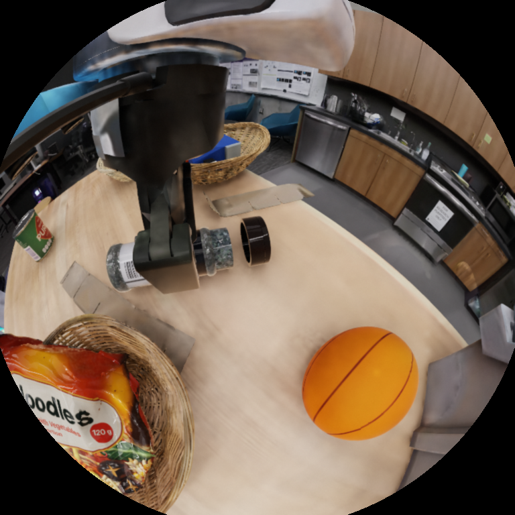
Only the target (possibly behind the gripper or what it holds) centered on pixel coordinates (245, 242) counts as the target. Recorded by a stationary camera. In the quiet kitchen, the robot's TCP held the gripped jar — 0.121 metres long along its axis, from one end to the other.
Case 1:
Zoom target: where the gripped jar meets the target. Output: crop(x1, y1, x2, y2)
crop(90, 140, 300, 350)
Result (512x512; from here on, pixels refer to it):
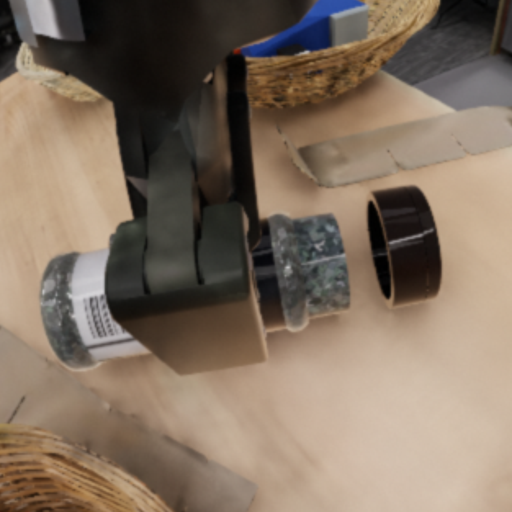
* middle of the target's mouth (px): (378, 250)
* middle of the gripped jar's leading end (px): (338, 262)
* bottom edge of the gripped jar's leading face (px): (346, 311)
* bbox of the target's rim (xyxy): [367, 200, 391, 300]
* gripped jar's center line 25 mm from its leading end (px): (278, 272)
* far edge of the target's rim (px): (371, 251)
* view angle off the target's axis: 81°
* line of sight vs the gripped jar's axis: 81°
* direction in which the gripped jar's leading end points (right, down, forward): [0.94, -0.18, 0.29]
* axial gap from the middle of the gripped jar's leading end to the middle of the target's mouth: 17 mm
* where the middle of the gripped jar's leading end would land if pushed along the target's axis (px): (379, 254)
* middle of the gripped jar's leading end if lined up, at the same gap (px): (337, 258)
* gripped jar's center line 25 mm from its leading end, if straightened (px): (278, 273)
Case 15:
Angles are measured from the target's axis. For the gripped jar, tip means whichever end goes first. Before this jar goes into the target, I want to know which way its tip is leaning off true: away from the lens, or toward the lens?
Away from the lens
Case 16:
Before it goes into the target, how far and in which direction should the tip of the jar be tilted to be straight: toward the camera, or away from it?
5° toward the camera
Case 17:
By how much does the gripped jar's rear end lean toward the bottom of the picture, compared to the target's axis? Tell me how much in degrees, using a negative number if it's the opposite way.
-1
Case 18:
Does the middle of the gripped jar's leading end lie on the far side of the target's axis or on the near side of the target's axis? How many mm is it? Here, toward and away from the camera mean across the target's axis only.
Can't tell exactly from this view: somewhere between 8 mm to the near side and 11 mm to the far side. A closer look or another angle would help.
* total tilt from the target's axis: 5°
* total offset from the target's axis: 2 mm
